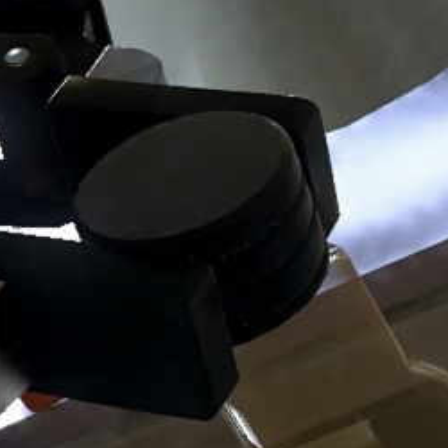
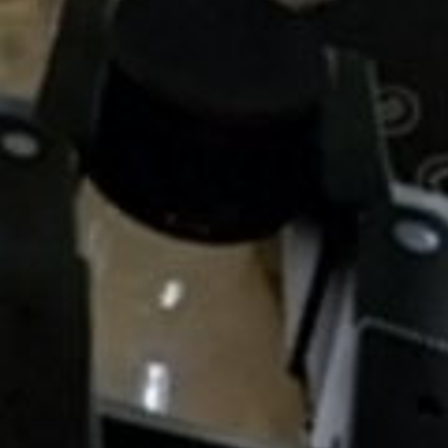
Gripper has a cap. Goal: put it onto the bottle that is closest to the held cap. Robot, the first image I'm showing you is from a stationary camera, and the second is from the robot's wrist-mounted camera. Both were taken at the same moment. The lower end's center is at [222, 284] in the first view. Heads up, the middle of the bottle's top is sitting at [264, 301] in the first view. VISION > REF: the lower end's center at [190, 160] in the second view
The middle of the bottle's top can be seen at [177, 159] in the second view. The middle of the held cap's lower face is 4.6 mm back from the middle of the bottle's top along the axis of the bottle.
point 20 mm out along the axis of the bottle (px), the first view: [192, 181]
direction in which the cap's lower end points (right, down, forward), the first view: [0.27, 0.80, 0.54]
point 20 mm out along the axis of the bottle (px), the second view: [206, 49]
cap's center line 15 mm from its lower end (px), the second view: [215, 59]
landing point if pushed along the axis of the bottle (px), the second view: [183, 184]
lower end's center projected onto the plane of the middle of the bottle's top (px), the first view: [238, 311]
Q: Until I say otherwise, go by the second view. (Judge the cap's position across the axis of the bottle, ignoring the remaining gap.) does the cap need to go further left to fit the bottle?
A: yes
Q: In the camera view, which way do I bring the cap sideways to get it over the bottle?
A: To the left
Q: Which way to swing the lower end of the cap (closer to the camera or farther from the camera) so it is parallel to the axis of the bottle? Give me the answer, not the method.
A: farther
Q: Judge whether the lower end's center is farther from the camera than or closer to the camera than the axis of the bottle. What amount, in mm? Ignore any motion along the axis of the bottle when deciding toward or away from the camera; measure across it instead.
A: closer, 3.5 mm
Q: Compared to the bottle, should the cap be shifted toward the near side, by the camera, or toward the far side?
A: Toward the far side, 3.5 mm.
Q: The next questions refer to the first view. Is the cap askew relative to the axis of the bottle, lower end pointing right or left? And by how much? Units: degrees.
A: left, 8 deg
